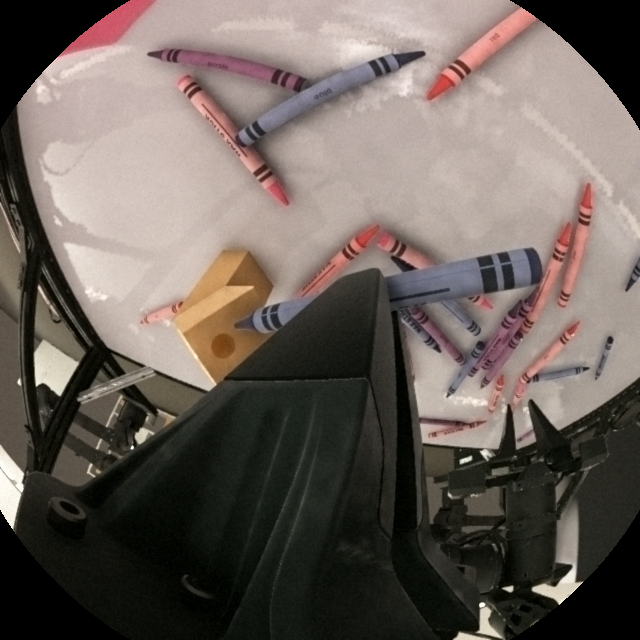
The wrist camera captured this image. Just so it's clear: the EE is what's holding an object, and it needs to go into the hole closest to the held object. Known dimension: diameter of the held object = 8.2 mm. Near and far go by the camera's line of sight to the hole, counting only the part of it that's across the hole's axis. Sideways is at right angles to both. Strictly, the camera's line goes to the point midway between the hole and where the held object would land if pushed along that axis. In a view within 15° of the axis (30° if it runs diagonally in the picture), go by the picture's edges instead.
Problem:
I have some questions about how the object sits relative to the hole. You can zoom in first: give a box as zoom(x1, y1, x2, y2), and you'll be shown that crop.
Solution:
zoom(180, 250, 310, 380)
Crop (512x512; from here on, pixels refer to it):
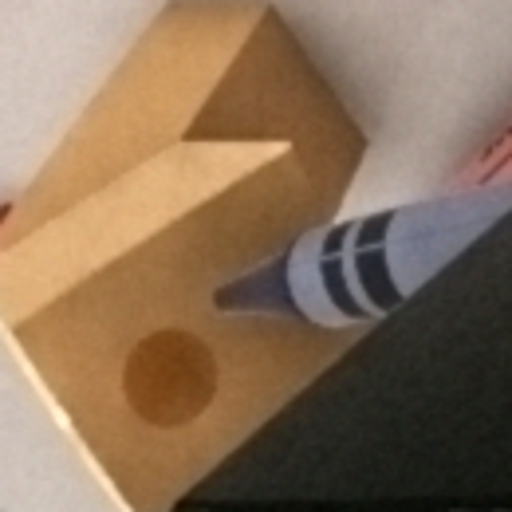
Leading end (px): x=220, y=300
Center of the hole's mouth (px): x=171, y=378
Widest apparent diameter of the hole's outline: 100 px
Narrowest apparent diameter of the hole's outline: 93 px
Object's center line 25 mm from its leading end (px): x=418, y=256
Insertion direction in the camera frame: [-0.62, -0.12, 0.77]
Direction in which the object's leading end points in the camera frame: [-0.82, 0.15, 0.55]
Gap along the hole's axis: 7.2 mm
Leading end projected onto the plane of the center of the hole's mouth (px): x=196, y=289
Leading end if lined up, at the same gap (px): x=193, y=394

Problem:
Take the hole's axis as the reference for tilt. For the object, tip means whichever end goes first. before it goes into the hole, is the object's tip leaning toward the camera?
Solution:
yes

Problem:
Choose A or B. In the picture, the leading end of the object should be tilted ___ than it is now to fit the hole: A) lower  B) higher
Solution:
B
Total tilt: 23°
